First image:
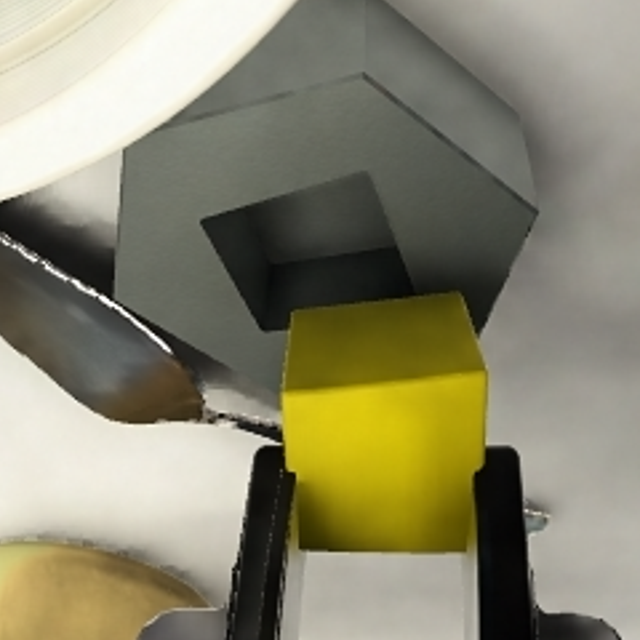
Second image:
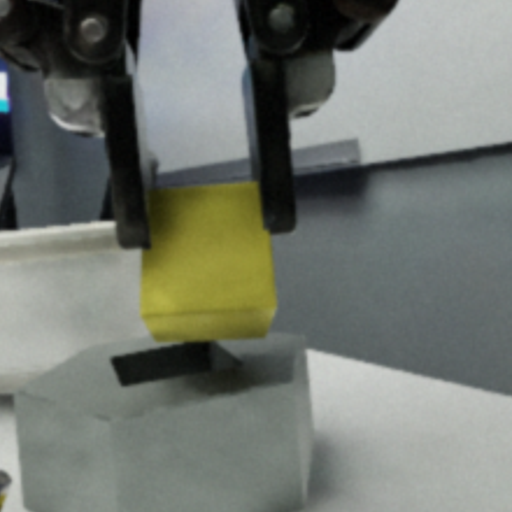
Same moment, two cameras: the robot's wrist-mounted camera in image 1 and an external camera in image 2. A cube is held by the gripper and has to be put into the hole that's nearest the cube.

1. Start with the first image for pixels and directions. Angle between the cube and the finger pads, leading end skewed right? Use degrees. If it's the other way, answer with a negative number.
-2

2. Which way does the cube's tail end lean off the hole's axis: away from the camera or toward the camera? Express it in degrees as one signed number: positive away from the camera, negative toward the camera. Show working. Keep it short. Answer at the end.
If it were straight, the cube would be seen about 52° from end-on
It's seen about 28° from end-on
Its tail end leans 52 - 28 = 24° toward the camera, so its leading end points away from the camera
Final answer: -24

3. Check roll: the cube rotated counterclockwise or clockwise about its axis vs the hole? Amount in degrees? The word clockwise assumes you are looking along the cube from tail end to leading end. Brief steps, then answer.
Across its leading end, its midline runs from [295, 382] to [460, 375]
Matched to the hole, that would run from [299, 401] to [457, 356]
So it's rolled about 16° clockwise
Final answer: Clockwise, 16°

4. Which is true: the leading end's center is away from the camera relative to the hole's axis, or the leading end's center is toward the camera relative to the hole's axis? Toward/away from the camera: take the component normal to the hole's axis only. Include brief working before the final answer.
The first image: leading end at [378, 379], hole at [312, 263]
The second image: leading end at [210, 328], hole at [172, 359]
Let g be the gap along the axis, d the offset away from the first image's camera, and s the offset to the right in the first image
s ≈ 11.7 mm
In the first image it looks 18.6 mm out along the axis: 0.71 g + 0.71 d - 0.04 s = 18.6
In the second image it looks 5.5 mm out along the axis: 0.97 g - 0.25 d - 0.04 s = 5.5
Solving: g = 10.4 mm, d = 16.5 mm
Final answer: Away

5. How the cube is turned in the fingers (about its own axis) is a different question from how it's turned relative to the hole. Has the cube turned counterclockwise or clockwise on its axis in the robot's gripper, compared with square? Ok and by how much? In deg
Counterclockwise, 1°

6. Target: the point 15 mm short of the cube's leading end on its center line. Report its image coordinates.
[381, 424]

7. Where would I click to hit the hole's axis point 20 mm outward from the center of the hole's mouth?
[304, 358]

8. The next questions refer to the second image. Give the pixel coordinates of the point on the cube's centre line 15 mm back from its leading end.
[207, 264]

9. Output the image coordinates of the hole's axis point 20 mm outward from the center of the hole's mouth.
[164, 281]

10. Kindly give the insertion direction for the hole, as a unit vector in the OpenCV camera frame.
[0.10, 1.00, -0.02]

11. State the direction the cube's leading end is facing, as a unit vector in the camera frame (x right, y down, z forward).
[0.06, 0.90, -0.43]

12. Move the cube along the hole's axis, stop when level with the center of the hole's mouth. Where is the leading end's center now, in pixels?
[214, 375]

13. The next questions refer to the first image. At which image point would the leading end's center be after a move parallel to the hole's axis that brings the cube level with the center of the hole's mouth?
[378, 332]

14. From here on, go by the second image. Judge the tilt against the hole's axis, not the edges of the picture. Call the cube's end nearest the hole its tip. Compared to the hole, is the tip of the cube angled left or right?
Left.
